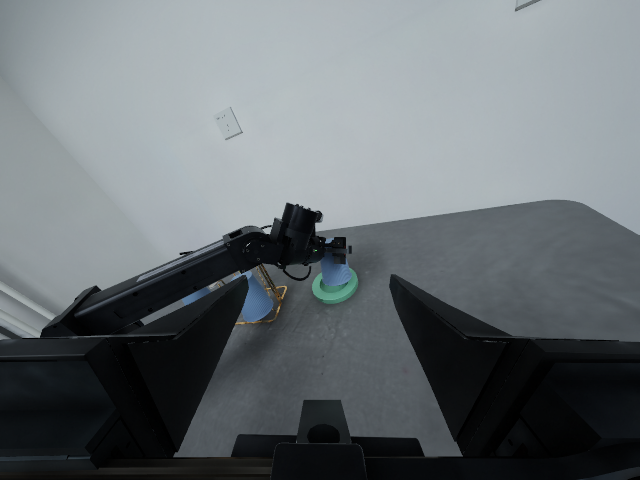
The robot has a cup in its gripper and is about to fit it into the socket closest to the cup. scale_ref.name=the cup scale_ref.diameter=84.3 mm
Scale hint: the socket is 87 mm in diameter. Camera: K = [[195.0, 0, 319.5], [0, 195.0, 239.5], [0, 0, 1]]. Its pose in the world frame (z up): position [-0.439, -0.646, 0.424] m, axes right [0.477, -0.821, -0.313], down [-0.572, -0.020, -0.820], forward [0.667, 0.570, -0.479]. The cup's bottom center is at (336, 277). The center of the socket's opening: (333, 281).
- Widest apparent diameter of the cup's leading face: 30 px
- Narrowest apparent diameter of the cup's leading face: 16 px
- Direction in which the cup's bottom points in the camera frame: [0.22, 0.92, 0.33]
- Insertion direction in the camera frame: [0.31, 0.82, 0.48]
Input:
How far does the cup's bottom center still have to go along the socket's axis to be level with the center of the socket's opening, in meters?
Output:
Hard to tell at this size: roughly 0.002 to 0.060 m. A closer look would settle it.
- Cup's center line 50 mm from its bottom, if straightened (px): (331, 263)
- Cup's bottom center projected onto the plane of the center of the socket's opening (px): (338, 281)
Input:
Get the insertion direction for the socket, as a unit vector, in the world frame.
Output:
[0.00, 0.00, -1.00]
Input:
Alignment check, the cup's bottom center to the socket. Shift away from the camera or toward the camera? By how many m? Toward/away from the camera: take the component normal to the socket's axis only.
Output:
Unclear from this view: probably between 0.005 m away and 0.023 m away. A closer look or another angle would help.
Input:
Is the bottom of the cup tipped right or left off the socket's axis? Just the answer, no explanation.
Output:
Left
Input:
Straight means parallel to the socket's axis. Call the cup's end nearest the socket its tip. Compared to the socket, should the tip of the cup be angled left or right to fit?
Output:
Right.
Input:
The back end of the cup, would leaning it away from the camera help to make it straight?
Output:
No
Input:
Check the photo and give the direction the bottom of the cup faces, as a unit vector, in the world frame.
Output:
[-0.20, -0.01, -0.98]
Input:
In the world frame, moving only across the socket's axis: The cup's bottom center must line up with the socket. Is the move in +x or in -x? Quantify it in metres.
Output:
Unclear from this view: probably between 0.004 m -x and 0.011 m +x. A closer look or another angle would help.
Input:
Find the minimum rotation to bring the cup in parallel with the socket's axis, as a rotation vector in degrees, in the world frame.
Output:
[1, -12, 0]
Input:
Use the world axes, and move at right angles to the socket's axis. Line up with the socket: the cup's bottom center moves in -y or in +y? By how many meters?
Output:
Unclear from this view: probably between 0.009 m +y and 0.023 m +y. A closer look or another angle would help.
